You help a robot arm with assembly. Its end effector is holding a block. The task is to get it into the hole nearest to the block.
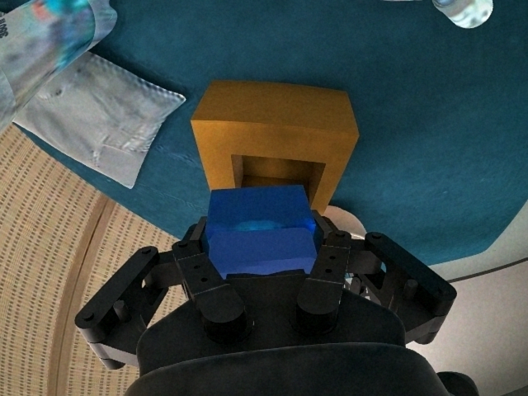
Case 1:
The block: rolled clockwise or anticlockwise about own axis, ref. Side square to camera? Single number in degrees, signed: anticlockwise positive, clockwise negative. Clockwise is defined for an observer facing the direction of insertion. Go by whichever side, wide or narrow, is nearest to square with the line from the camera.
-1

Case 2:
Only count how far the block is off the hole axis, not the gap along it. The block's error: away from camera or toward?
Away from the camera.

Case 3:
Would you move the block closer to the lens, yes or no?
Yes

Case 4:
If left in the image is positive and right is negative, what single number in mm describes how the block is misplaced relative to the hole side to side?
+10.3 mm

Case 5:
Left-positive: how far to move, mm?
-10.3 mm

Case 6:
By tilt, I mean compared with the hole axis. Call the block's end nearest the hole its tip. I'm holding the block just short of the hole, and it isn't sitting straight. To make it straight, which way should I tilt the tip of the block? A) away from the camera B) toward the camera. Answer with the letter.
B

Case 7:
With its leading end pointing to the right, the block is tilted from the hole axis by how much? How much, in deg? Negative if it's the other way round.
-9

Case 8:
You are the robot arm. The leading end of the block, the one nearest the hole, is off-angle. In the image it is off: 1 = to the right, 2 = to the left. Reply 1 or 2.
2
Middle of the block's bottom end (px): (258, 220)
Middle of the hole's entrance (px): (275, 186)
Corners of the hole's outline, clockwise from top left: (230, 154), (326, 163), (309, 210), (237, 203)
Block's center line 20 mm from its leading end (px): (260, 240)
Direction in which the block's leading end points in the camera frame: [-0.07, -0.64, 0.77]
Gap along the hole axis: 28.5 mm
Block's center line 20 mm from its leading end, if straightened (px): (255, 245)
